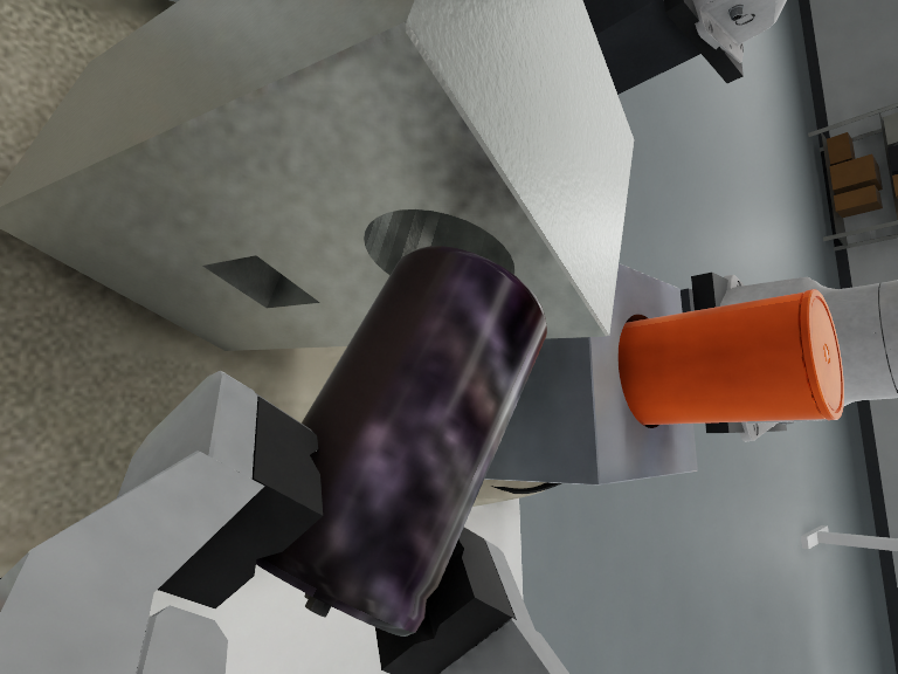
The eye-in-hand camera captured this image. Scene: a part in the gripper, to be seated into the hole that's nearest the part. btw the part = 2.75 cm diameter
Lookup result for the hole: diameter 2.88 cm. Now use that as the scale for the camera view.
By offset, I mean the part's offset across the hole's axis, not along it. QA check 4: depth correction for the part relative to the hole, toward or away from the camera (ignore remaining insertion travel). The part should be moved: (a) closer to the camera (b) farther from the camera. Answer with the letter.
b
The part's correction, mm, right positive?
-7.7 mm
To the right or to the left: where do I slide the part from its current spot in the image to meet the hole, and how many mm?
To the left, 7.7 mm
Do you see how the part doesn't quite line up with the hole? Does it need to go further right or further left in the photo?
It needs to go further left.
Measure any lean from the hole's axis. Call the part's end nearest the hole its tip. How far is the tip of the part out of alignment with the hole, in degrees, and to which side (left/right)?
11.9 degrees, right
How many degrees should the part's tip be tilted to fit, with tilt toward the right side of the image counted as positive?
-11.9°
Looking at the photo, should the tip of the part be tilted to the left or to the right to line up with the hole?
To the left.
